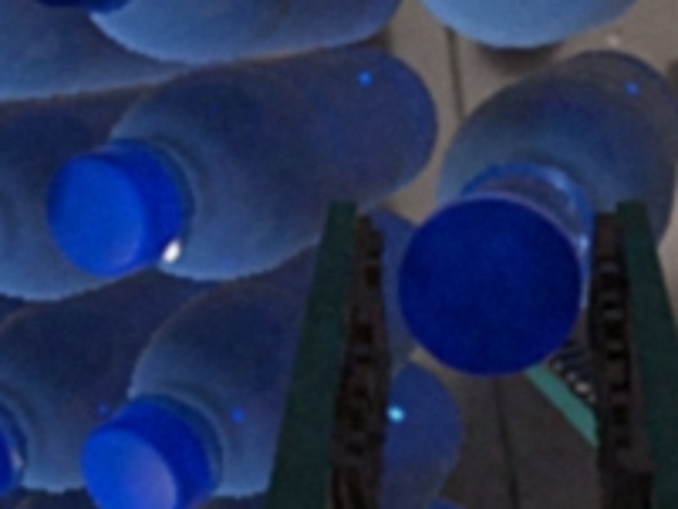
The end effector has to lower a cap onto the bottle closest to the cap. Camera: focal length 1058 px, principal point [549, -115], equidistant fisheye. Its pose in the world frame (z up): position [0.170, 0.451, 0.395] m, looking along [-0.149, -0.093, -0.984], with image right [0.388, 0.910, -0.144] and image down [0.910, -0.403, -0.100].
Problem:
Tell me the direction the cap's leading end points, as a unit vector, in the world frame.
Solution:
[0.06, -0.24, -0.97]
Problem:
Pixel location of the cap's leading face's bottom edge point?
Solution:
[491, 365]
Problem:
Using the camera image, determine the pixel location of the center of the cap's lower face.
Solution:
[490, 279]
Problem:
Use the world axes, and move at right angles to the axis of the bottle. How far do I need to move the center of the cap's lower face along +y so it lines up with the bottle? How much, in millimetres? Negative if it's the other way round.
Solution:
-3
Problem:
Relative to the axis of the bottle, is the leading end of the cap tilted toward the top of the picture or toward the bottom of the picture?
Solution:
Down
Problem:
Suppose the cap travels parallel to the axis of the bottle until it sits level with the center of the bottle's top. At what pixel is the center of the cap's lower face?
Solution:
[520, 239]
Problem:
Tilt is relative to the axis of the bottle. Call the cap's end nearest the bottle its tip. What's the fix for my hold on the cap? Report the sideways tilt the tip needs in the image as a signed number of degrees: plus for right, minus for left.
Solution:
11.4°
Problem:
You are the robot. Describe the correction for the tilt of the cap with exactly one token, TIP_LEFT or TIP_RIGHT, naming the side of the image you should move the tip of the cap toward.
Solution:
TIP_RIGHT
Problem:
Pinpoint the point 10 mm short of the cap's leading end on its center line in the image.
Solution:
[490, 286]
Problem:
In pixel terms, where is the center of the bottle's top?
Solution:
[508, 253]
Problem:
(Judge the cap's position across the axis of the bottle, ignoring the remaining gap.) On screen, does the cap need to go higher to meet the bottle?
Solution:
No
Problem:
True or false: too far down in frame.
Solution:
False
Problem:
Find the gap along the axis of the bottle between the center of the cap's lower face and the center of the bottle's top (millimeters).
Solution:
28
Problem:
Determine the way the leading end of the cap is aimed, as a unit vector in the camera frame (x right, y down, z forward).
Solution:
[-0.06, 0.25, 0.97]
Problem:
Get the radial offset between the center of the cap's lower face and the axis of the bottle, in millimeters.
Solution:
4
